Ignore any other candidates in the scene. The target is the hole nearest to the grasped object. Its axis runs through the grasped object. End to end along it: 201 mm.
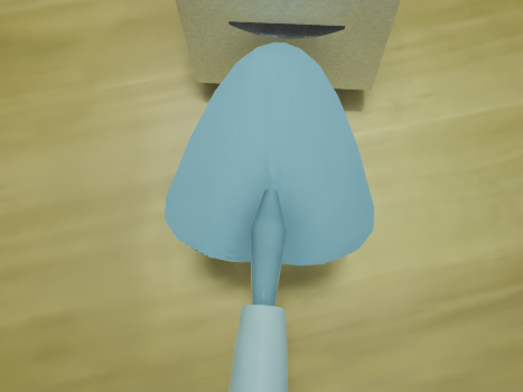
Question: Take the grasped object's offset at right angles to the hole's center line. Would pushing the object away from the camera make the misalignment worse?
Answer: No

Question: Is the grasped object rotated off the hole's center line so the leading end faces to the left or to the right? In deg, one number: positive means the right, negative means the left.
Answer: 0
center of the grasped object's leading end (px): (279, 43)
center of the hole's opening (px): (286, 31)
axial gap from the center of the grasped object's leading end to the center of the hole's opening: 7.5 mm
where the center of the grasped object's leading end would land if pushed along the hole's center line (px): (280, 28)
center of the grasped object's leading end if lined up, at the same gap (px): (285, 46)
